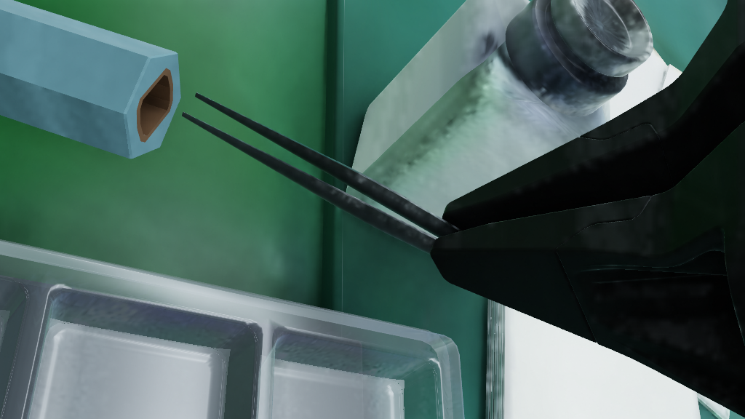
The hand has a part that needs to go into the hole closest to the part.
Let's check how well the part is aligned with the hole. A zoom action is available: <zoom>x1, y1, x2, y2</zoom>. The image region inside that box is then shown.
<zoom>90, 0, 380, 290</zoom>
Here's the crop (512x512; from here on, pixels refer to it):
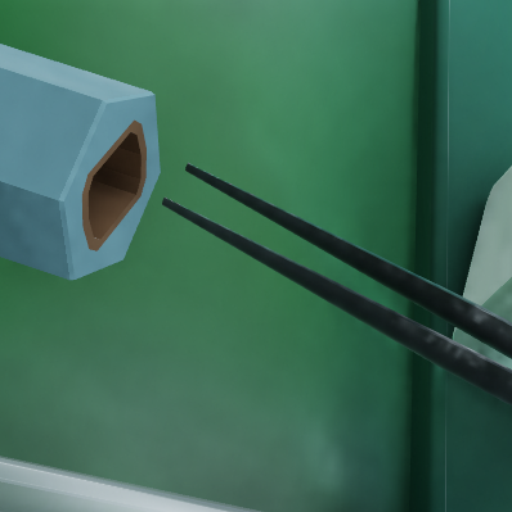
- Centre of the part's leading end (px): (175, 183)
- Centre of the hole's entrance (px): (115, 185)
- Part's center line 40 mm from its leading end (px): (455, 334)
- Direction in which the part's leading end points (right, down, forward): [-0.88, -0.47, -0.08]

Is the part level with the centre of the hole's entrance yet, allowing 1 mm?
No
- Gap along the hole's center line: 10.7 mm
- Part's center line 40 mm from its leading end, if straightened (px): (475, 281)
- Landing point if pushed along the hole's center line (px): (98, 158)

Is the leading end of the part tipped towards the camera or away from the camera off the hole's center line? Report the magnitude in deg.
Towards, 11°

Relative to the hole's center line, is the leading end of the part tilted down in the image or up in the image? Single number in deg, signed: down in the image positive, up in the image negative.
-10

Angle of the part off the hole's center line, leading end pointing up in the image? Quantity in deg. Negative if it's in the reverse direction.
10

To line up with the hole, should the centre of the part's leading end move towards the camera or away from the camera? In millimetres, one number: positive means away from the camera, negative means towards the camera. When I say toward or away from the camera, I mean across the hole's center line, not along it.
7.6

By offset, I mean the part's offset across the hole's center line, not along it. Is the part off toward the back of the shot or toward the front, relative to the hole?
Toward the front
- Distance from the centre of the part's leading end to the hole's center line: 8.0 mm
